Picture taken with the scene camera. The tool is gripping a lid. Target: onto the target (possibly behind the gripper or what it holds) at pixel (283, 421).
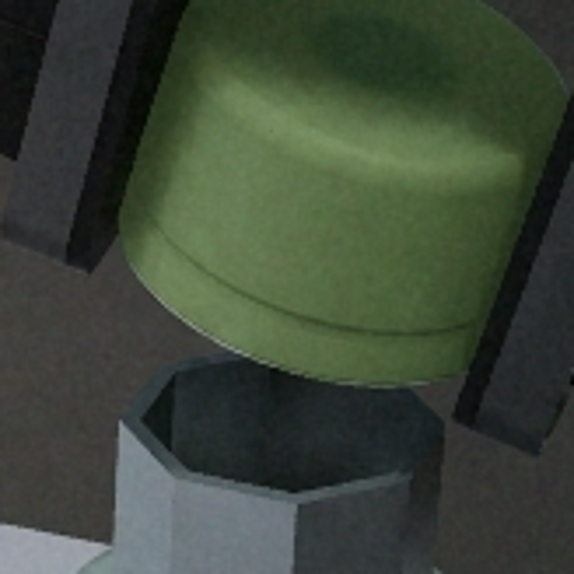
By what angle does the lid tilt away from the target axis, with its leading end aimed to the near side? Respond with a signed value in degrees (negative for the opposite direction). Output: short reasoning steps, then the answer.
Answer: If it were straight, the lid would be seen about 63° from end-on
It's seen about 58° from end-on
Its rear end leans 63 - 58 = 5° to the near side, so its leading end points to the far side
Answer: -5
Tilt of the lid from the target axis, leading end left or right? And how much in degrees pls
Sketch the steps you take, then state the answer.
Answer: Leading end at (314, 264)
10 mm back along its center line: (351, 149)
If it were straight, that would be at (322, 138)
The difference has a component of 29.7 px right
At about 14.14 px/mm, that's 29.7 / 14.14 = 2.1 mm
Its rear end leans asin(2.1 / 10) = 12° that way, so its leading end points left
Answer: 12 degrees left
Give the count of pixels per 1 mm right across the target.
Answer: 13.6
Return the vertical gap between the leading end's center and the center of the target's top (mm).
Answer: 13.4
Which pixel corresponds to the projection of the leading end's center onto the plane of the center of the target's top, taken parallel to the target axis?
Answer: (303, 427)
